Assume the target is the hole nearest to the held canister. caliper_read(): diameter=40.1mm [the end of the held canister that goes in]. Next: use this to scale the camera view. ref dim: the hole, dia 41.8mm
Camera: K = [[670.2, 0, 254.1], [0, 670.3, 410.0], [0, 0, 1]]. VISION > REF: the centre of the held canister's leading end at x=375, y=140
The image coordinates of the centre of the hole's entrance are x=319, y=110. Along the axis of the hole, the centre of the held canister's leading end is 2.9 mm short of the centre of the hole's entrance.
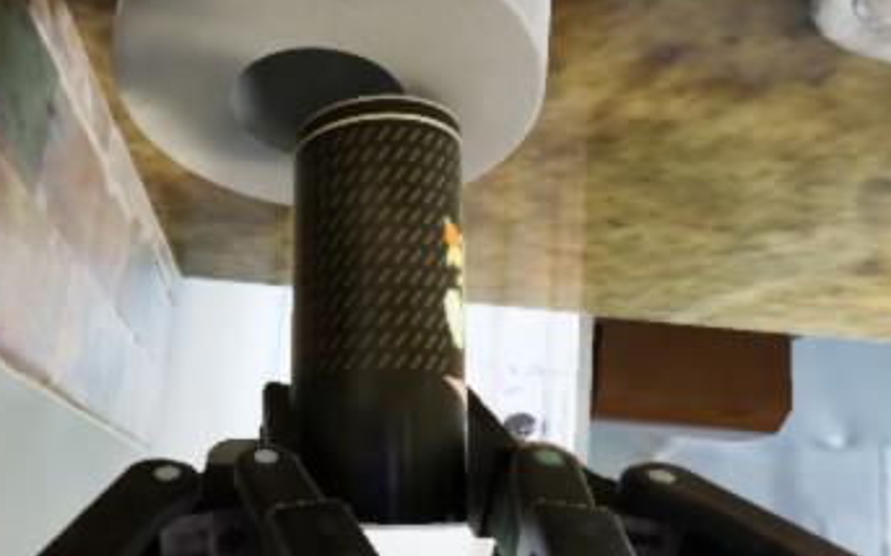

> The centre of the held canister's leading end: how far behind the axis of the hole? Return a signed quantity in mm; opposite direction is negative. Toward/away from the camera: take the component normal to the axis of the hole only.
5.8

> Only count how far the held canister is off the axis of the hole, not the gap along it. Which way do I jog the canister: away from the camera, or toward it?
toward

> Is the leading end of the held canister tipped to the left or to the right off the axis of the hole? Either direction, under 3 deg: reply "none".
left

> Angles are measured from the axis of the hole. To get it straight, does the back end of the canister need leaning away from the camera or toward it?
Toward the camera

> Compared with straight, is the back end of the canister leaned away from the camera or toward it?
Away from the camera

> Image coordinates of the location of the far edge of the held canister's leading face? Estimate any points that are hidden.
x=367, y=178

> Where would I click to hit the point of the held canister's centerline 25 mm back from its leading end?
x=376, y=240

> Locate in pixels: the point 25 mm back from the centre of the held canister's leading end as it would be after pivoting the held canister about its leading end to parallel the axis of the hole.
x=365, y=237

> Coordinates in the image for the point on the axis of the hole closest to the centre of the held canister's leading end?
x=317, y=121
